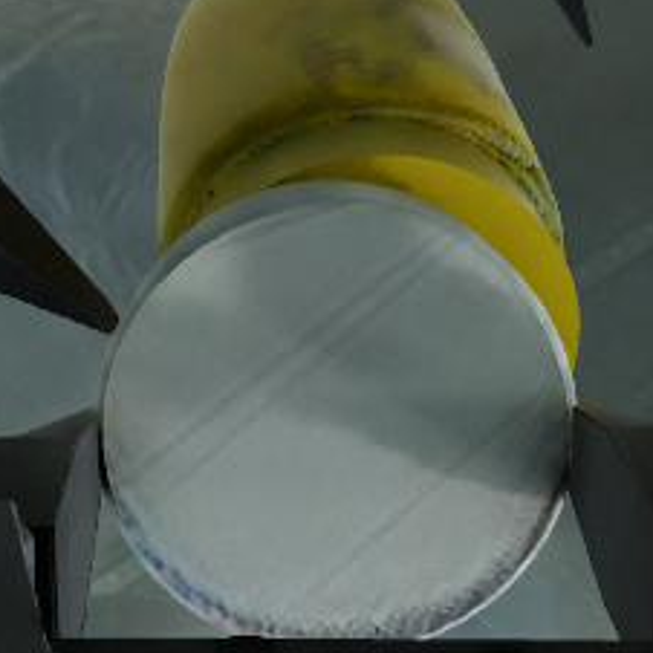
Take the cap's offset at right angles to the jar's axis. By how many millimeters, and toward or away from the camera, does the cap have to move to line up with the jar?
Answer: 2.9 mm toward the camera.

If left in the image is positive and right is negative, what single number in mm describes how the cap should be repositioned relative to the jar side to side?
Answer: -7.3 mm

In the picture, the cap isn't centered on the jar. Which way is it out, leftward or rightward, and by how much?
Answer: Leftward, 7.3 mm

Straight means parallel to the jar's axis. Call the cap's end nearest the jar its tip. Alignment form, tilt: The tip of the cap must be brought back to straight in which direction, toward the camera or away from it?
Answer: The tip must be brought back 13° toward the camera.

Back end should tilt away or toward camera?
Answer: away

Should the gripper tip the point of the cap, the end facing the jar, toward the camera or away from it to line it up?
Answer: Toward the camera
